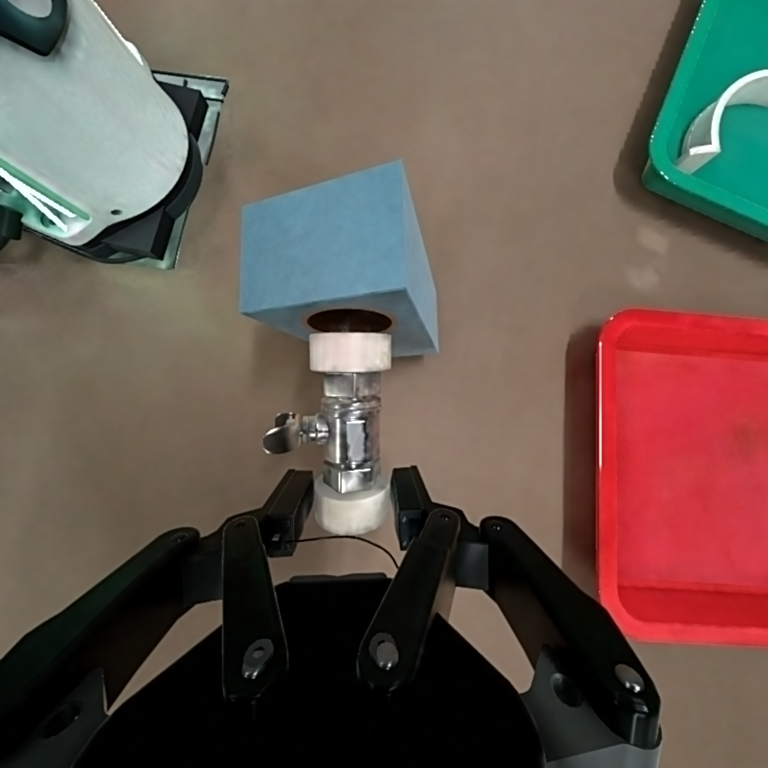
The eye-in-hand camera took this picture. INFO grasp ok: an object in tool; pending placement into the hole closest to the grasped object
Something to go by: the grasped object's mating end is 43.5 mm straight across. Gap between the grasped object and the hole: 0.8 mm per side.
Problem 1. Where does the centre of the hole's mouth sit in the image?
[350, 324]
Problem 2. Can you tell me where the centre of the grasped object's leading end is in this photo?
[350, 335]
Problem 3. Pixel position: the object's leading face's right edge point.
[390, 335]
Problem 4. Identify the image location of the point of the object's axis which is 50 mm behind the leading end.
[352, 424]
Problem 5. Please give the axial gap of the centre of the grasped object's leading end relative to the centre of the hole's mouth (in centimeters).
0.56 cm
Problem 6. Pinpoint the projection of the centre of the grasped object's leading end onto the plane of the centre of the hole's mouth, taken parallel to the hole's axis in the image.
[350, 325]
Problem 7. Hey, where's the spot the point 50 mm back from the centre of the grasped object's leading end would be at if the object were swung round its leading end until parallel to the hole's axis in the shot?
[352, 428]
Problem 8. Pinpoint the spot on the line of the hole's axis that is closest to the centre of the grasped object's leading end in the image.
[350, 334]
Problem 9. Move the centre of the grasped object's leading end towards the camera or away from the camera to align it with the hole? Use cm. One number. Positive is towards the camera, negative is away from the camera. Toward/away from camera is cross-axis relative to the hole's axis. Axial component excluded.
0.20
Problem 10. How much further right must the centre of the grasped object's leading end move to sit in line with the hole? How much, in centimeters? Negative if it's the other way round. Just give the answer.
-0.02
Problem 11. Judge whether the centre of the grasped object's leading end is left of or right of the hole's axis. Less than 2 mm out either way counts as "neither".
neither
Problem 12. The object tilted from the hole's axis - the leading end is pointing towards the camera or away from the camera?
Towards
